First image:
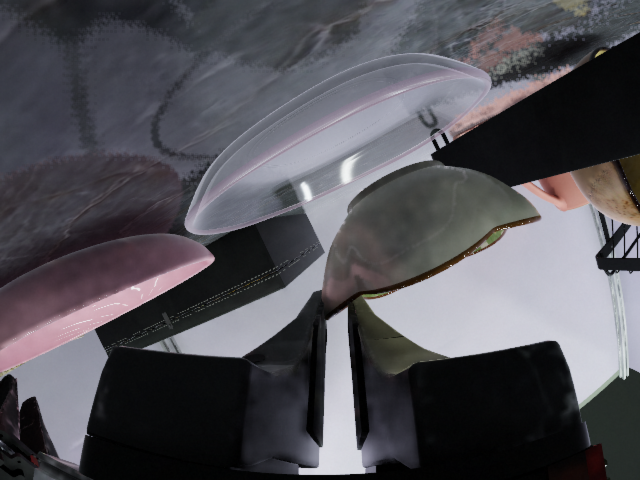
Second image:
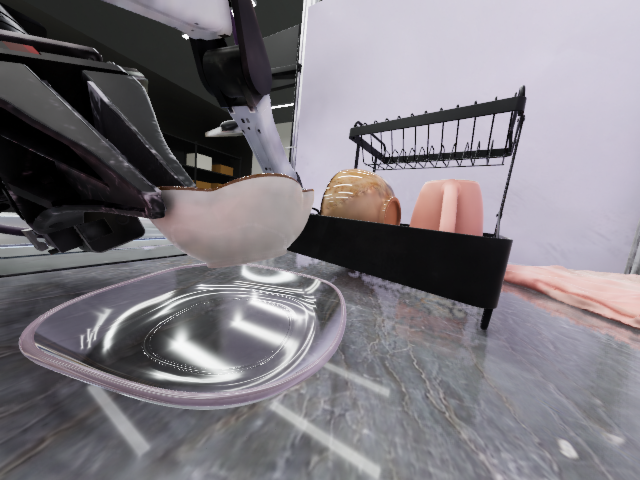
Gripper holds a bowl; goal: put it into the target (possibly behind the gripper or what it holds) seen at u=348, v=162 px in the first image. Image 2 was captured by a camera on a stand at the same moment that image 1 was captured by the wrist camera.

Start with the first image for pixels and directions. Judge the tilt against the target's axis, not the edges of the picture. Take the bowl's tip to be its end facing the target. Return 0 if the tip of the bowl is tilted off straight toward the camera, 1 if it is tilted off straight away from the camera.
1
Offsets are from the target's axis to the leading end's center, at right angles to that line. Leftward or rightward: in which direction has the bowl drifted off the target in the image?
Rightward
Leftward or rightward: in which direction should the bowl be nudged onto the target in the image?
Leftward
